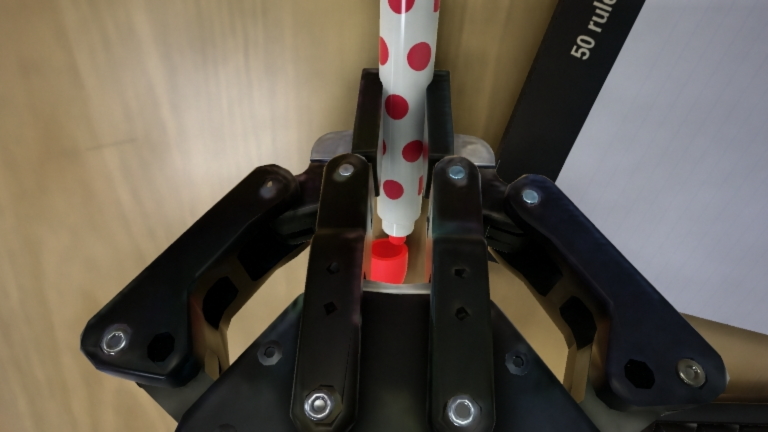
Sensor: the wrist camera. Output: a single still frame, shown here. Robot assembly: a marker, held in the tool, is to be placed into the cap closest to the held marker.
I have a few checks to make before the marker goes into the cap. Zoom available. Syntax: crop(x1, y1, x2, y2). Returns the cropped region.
crop(320, 140, 460, 280)
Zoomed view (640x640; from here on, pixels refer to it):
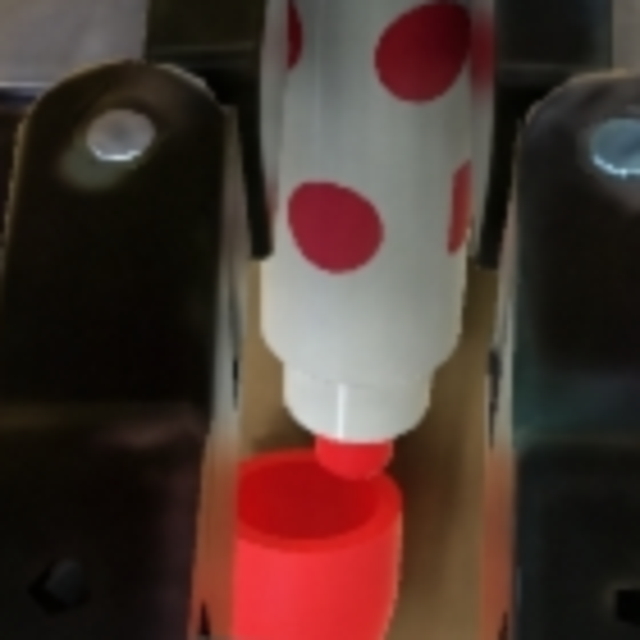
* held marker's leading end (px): (353, 462)
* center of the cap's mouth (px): (304, 498)
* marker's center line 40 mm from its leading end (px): (373, 69)
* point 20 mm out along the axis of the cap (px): (306, 298)
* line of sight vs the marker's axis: 49°
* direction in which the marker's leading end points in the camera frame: [-0.02, 0.80, 0.61]
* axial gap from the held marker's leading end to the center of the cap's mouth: 2.6 mm
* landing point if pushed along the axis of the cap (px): (352, 487)

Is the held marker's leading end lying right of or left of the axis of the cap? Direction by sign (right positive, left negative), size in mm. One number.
+4.3

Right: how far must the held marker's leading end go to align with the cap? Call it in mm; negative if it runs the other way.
-4.3

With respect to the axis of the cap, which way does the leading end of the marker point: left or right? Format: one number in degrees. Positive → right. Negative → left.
-1

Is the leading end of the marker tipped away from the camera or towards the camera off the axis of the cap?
away

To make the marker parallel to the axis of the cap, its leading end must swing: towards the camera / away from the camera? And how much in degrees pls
towards, 10°

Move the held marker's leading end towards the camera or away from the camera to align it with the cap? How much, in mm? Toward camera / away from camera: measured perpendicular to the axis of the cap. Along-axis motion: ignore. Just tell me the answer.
towards, 2.2 mm

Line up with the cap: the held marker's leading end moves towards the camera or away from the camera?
towards
